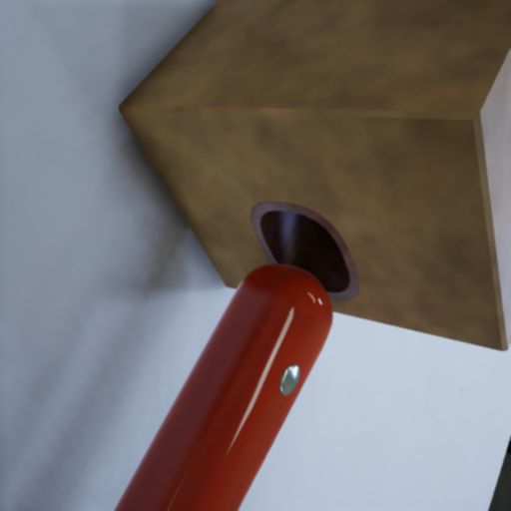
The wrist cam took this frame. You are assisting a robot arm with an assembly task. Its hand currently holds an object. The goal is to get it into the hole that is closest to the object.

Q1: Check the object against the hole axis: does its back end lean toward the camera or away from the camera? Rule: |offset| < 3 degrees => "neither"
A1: away
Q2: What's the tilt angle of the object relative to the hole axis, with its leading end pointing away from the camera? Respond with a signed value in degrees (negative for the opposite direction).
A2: -10.1
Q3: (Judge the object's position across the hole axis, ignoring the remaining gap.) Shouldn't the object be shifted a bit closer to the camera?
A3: Yes
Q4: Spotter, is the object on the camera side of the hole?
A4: No
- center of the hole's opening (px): (304, 253)
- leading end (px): (304, 274)
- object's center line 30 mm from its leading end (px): (211, 445)
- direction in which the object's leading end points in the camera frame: [0.48, -0.82, 0.32]
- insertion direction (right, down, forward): [0.47, -0.74, 0.48]
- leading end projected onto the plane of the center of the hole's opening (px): (309, 266)
